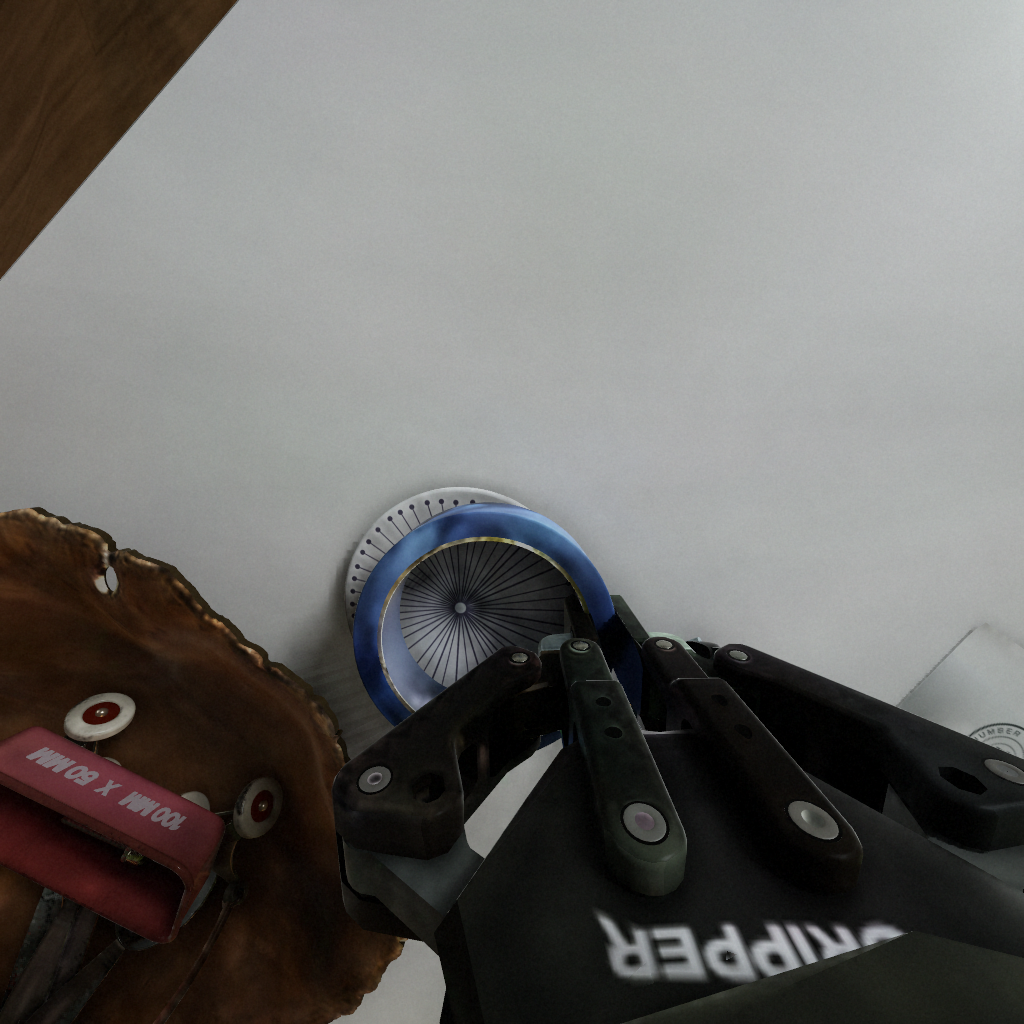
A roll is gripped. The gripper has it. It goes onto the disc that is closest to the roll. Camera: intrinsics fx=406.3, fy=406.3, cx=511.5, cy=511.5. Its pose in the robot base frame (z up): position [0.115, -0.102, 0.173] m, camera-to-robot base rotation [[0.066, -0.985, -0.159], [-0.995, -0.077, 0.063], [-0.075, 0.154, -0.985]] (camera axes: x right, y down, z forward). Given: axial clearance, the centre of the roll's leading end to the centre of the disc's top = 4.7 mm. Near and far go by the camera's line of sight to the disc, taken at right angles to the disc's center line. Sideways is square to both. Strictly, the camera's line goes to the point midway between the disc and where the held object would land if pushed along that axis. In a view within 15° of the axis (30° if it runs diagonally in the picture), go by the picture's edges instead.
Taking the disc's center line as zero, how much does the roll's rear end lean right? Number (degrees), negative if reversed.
4
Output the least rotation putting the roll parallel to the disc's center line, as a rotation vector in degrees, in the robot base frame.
[-5, 0, 0]
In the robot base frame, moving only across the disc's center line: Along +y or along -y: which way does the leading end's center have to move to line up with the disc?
+y
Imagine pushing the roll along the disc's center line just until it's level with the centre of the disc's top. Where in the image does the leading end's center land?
[489, 610]
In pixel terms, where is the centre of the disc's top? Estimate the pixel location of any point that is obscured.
[459, 608]
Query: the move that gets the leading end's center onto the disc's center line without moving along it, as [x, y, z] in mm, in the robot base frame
[-0.1, 13.0, 0.0]
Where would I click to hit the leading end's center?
[488, 615]
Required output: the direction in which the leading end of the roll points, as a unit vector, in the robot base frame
[-0.01, 0.08, -1.00]
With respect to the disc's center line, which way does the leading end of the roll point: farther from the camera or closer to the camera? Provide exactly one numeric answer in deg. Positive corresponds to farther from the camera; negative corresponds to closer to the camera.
2
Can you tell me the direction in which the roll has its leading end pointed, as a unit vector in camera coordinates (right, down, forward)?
[-0.01, -0.15, 0.99]
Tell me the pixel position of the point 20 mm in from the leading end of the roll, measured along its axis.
[485, 637]
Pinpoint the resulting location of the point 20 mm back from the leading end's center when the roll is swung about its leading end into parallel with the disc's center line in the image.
[481, 637]
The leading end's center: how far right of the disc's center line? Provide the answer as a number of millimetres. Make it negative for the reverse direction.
12
